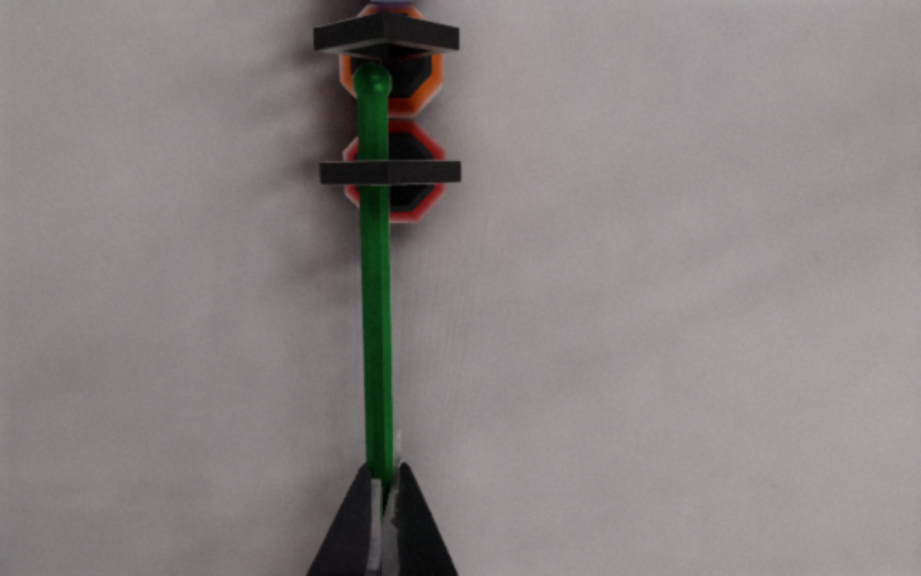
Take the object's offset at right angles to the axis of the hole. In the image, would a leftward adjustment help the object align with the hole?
No

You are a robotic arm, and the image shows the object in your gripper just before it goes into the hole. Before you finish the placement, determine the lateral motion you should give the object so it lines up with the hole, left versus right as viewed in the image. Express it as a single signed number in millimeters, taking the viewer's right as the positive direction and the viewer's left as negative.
+2.1 mm

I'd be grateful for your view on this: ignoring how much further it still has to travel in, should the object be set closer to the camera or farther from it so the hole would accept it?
closer

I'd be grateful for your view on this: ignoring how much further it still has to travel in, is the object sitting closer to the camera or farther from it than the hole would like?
farther

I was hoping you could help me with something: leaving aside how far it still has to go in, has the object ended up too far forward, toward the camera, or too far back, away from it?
back
